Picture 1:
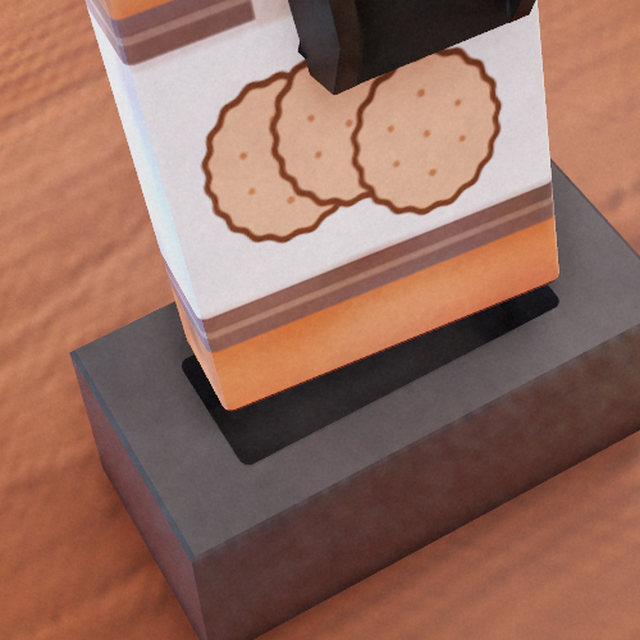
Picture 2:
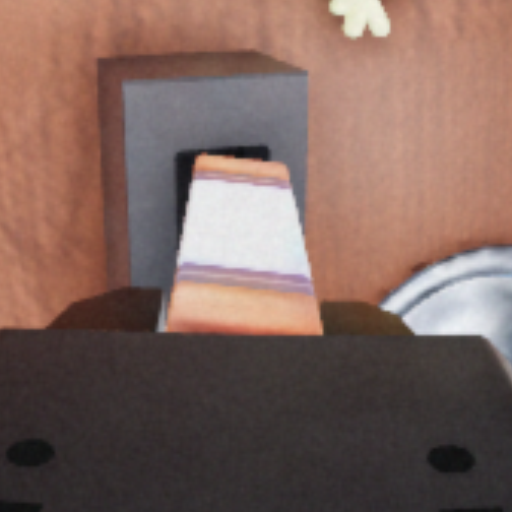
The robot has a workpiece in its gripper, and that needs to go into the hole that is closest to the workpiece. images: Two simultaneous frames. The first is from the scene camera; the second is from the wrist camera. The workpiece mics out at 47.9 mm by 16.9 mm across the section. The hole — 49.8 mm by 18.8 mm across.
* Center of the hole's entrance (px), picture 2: (223, 269)
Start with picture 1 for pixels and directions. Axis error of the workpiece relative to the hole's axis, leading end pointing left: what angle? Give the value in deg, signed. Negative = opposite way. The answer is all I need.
-9
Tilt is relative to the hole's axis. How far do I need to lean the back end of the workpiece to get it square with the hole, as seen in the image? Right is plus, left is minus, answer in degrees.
9°
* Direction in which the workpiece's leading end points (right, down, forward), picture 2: [0.05, -0.33, 0.94]
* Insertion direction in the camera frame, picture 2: [-0.24, -0.32, 0.92]
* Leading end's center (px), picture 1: (370, 313)
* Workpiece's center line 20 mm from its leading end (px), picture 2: (226, 321)
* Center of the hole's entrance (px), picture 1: (370, 333)
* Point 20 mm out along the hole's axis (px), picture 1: (372, 247)
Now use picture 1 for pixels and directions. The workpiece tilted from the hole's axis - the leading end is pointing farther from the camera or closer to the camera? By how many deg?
Closer, 14 degrees
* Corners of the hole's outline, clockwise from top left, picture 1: (177, 362), (484, 210), (563, 303), (244, 468)
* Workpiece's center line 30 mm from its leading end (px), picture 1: (336, 133)
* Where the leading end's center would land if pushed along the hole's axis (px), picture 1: (370, 330)
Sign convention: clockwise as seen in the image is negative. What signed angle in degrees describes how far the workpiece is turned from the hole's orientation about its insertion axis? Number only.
-7
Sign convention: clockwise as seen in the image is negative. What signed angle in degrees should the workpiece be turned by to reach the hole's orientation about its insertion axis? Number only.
7
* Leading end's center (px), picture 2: (227, 276)
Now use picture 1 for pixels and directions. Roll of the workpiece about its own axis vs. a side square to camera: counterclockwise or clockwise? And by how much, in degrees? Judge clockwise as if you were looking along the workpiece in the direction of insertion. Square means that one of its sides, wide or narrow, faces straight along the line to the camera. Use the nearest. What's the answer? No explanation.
Counterclockwise, 17 degrees
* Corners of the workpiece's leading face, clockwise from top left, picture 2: (196, 152), (287, 162), (254, 386), (173, 377)
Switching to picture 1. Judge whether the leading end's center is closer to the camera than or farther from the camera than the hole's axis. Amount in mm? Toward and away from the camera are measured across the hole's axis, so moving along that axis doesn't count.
Farther, 0.5 mm
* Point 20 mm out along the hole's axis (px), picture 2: (254, 311)
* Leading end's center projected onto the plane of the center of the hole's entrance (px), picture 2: (221, 268)
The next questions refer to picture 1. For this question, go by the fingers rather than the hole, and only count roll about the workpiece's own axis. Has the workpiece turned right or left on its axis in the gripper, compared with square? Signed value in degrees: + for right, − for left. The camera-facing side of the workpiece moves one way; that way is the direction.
-6
